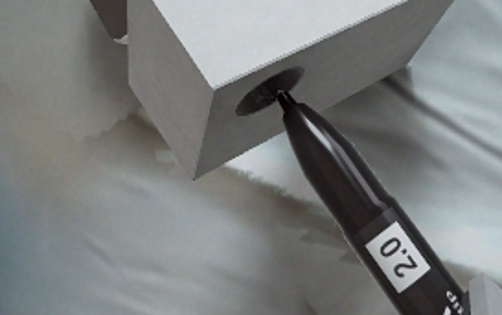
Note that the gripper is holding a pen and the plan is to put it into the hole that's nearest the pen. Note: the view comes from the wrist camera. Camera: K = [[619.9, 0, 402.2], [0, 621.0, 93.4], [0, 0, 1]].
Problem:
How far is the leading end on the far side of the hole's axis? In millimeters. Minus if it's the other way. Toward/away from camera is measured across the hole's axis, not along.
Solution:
-0.2
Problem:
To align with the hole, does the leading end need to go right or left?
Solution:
left
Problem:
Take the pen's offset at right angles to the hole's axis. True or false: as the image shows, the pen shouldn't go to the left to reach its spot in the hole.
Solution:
False
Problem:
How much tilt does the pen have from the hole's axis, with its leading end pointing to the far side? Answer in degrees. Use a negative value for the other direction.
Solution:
0
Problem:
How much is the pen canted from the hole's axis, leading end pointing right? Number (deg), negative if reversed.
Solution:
-1
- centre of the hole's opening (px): [270, 91]
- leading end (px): [278, 90]
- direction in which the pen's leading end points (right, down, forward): [-0.60, -0.78, 0.18]
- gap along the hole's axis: 0.7 mm
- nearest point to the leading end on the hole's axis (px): [272, 94]
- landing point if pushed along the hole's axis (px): [276, 87]
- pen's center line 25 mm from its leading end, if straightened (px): [336, 172]
